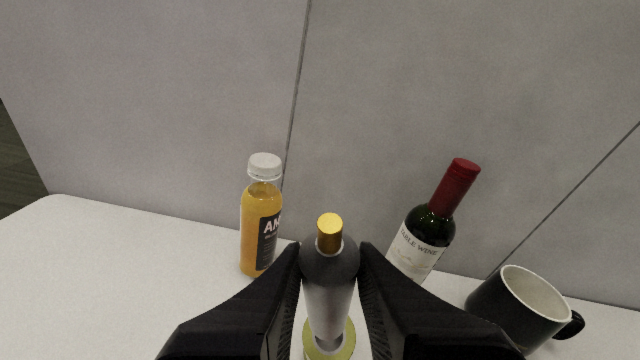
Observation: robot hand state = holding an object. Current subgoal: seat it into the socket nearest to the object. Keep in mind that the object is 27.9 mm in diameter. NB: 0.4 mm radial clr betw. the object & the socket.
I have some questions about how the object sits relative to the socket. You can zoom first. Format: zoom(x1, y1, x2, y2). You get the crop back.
zoom(260, 230, 390, 360)
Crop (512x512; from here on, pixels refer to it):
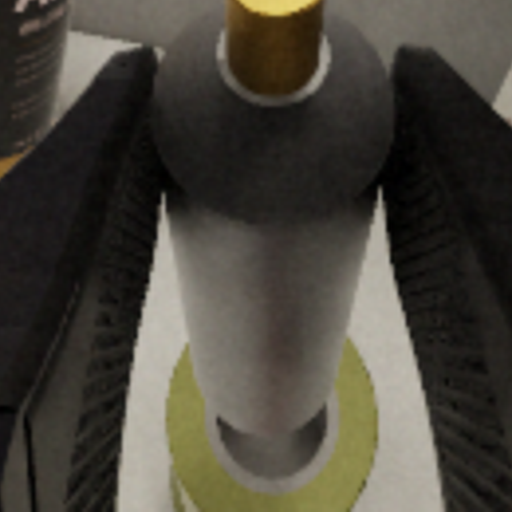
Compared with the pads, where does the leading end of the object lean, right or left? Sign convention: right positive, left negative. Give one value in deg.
0
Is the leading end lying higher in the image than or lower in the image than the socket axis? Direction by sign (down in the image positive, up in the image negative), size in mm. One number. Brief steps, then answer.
Leading end at (265, 350), socket at (271, 410)
Gap along the axis ≈ 80.8 mm
Pushed straight in, it lands at (258, 441)
Its miss has a component of 30.7 px down in the image
Scale that way ≈ 4.66 px/mm
Offset = 30.7 / 4.66 = 6.6 mm
So: 6.6
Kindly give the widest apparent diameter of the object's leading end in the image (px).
166 px
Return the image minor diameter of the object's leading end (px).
147 px
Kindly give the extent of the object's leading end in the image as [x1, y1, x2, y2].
[192, 271, 339, 437]
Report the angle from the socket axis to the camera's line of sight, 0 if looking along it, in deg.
12°
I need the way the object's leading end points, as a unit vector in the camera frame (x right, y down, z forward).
[0.01, 0.71, 0.70]
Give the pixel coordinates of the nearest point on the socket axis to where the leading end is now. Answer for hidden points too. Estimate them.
(282, 311)
